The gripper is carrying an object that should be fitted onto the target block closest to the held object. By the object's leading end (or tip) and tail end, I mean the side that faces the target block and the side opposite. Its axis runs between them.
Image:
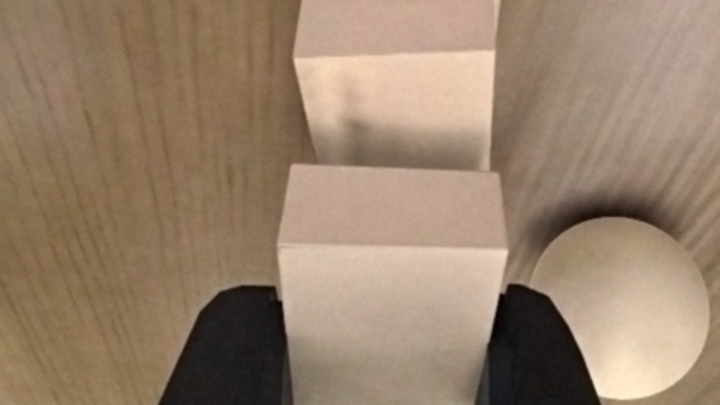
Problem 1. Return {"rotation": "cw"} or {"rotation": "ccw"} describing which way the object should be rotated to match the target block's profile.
{"rotation": "ccw"}

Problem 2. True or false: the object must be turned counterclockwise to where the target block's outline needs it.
True

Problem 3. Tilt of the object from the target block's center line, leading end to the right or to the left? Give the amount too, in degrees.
0 degrees

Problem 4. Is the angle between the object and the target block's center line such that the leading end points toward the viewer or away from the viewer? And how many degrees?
Away, 8 degrees

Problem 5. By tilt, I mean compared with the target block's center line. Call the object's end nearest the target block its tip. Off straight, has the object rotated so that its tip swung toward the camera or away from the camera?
Away from the camera

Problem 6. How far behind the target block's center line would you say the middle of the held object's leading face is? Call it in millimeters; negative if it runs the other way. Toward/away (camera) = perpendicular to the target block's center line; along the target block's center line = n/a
13

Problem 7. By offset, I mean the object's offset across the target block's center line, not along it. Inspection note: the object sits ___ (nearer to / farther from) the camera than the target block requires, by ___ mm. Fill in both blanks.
Farther from, 13 mm

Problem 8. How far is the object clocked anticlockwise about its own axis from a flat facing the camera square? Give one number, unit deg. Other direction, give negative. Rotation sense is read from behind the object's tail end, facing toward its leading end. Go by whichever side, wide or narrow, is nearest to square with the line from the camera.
-1

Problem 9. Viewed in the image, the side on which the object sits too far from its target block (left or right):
Left

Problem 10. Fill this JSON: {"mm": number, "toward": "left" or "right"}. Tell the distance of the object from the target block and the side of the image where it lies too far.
{"mm": 3, "toward": "left"}

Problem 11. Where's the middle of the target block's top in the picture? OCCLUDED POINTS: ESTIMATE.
(404, 179)

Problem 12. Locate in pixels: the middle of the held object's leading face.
(388, 294)

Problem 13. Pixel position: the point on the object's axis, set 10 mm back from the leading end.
(387, 347)

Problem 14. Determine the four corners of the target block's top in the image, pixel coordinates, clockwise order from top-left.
(288, 56), (497, 47), (486, 265), (339, 270)

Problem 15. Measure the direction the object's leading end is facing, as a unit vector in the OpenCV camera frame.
[-0.01, -0.66, 0.75]

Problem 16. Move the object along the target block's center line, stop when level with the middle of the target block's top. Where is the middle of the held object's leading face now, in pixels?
(389, 222)

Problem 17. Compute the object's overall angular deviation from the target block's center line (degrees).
9 degrees
